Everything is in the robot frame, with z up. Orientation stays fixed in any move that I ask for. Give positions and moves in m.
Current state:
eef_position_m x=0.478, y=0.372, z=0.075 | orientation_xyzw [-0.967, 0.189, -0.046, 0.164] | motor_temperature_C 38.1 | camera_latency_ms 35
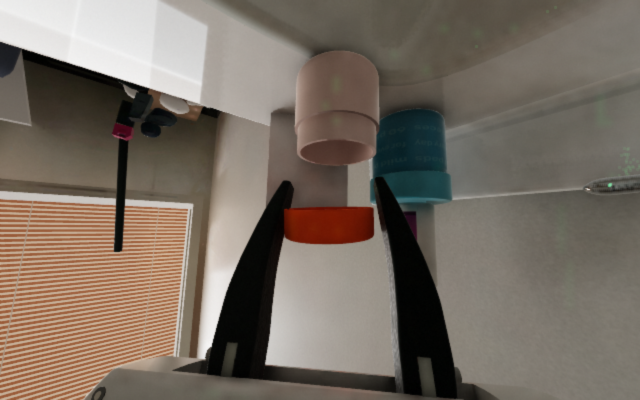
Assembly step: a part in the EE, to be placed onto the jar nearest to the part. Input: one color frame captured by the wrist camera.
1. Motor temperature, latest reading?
38.1 C
